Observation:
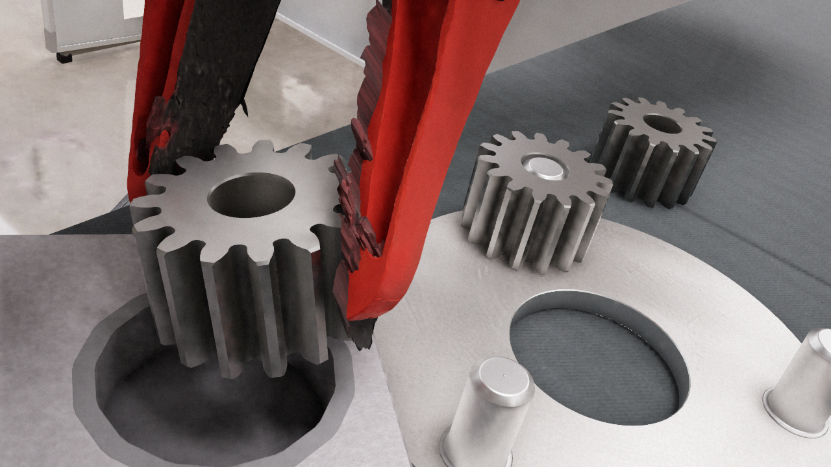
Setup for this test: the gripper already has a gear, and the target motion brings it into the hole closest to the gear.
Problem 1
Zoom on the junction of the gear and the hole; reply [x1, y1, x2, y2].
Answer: [100, 7, 560, 467]
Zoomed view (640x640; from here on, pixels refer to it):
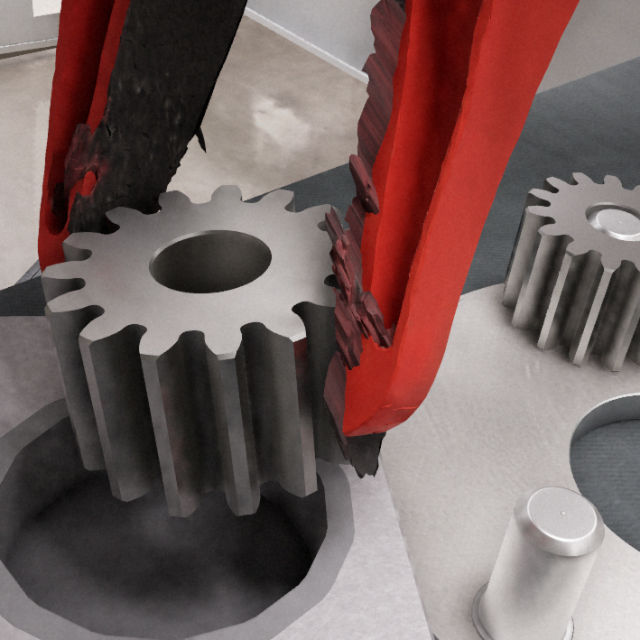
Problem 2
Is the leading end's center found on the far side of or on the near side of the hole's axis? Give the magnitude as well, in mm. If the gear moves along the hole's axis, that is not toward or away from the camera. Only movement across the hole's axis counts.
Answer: 11.0 mm to the far side
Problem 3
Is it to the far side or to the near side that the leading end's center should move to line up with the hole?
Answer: Near side
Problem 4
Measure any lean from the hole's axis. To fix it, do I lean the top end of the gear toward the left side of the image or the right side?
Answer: Right side
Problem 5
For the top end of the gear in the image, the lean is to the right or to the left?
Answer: left
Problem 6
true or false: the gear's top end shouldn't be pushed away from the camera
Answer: true
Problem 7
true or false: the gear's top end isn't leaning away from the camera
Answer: false
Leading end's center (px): (230, 413)
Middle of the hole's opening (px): (166, 503)
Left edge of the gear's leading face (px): (77, 424)
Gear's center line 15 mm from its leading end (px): (219, 327)
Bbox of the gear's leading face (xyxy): [76, 328, 378, 519]
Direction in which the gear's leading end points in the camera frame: [-0.01, 0.82, 0.57]
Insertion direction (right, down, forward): [-0.19, 0.79, 0.58]
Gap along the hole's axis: 7.3 mm
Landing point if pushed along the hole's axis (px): (226, 449)
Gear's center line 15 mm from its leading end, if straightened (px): (238, 331)
